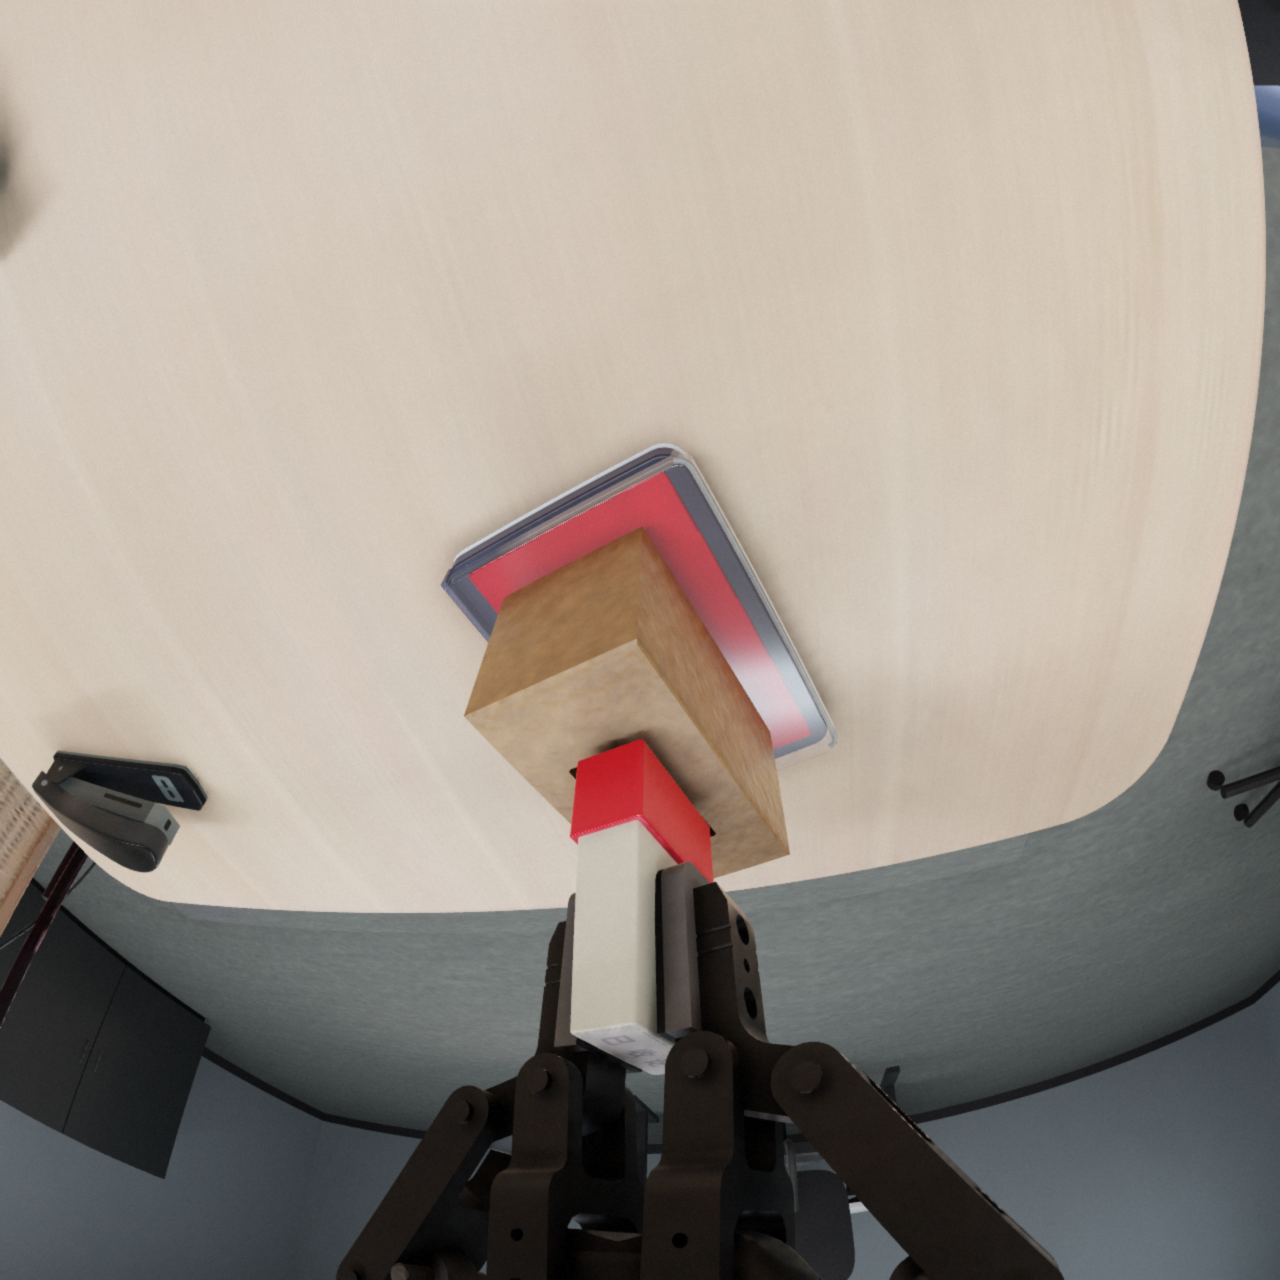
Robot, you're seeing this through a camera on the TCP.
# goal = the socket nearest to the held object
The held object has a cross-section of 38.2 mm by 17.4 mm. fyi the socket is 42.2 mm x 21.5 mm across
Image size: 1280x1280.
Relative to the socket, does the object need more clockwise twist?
No.

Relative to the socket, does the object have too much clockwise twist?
Yes.

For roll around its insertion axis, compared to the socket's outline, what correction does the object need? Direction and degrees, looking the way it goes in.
Counterclockwise 2°

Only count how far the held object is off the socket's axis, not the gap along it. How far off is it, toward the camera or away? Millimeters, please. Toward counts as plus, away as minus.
+10.4 mm
